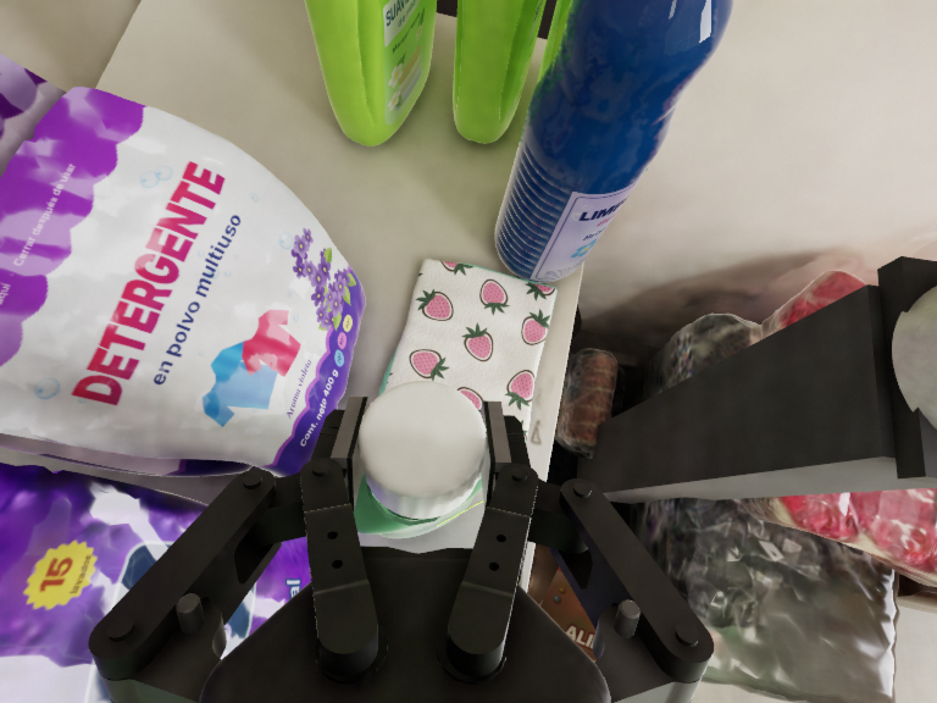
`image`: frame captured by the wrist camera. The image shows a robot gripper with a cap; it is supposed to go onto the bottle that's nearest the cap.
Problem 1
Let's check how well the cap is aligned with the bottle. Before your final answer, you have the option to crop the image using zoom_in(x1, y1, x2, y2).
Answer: zoom_in(310, 430, 490, 610)
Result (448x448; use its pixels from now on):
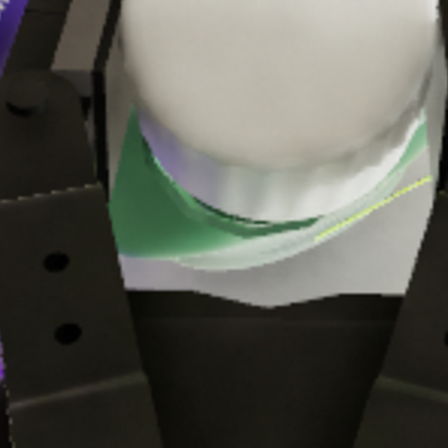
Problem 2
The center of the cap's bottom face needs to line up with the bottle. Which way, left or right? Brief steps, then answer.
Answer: Leading end at (279, 84), bottle at (259, 111)
Gap along the axis ≈ 5.2 mm
Pushed straight on, it lands at (279, 87)
Its miss has a component of 20.1 px right
Scale that way ≈ 6.46 px/mm
Offset = 20.1 / 6.46 = 3.1 mm
Answer: Left
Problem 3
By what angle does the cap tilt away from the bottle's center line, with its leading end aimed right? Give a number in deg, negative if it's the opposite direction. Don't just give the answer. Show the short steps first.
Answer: Leading end at (279, 84)
30 mm back along its center line: (282, 24)
If it were straight, that would be at (279, 63)
The difference has a component of 2.4 px right
At about 7.57 px/mm, that's 2.4 / 7.57 = 0.3 mm
Its top leans asin(0.3 / 30) = 1° that way, so its leading end points left
Answer: -1
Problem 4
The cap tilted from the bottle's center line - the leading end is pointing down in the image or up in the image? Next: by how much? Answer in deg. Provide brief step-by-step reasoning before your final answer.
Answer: Leading end at (279, 84)
30 mm back along its center line: (282, 24)
If it were straight, that would be at (279, 63)
The difference has a component of 40.0 px up in the image
At about 7.61 px/mm, that's 40.0 / 7.61 = 5.3 mm
Its top leans asin(5.3 / 30) = 10° that way, so its leading end points down in the image
Answer: Down, 10°
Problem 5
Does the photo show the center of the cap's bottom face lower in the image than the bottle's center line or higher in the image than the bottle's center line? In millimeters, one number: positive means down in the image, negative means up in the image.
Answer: -3.8
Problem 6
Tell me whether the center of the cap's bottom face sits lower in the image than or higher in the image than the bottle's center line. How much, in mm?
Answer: Higher, 3.8 mm
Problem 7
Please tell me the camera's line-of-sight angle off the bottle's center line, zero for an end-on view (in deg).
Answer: 4°
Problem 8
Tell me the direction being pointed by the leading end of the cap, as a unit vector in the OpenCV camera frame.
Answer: [-0.08, 0.44, 0.89]
